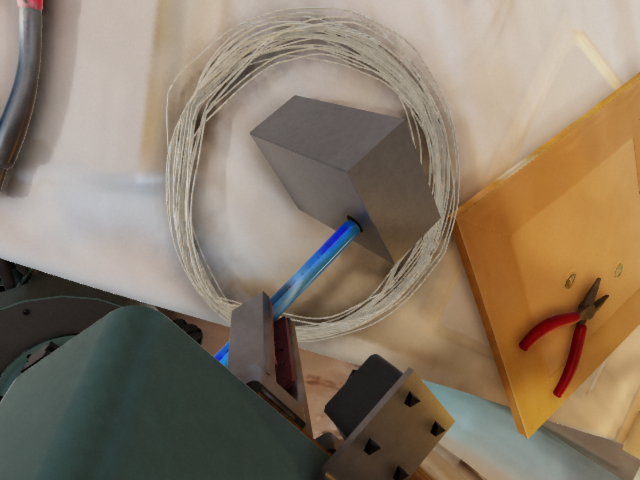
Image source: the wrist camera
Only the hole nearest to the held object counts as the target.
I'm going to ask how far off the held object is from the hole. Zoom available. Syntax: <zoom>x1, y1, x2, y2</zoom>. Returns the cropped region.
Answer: <zoom>290, 190, 390, 290</zoom>
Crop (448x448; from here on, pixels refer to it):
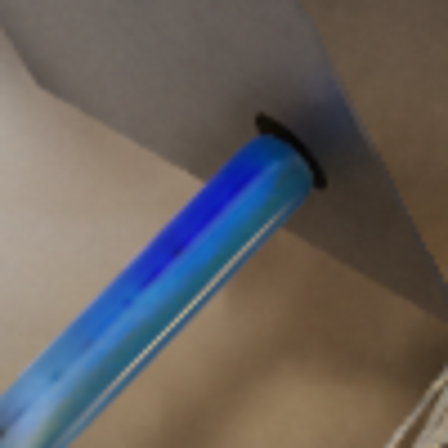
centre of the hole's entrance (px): (290, 152)
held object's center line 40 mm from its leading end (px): (35, 417)
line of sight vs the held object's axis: 73°
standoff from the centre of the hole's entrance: 1.4 mm
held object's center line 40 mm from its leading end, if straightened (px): (26, 408)
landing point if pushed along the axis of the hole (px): (301, 146)
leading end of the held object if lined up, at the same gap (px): (282, 160)

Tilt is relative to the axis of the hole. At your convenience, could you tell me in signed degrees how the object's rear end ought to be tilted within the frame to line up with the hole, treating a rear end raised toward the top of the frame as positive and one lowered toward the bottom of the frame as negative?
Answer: +2°

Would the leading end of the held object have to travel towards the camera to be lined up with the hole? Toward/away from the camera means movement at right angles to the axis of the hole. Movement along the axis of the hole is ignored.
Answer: no
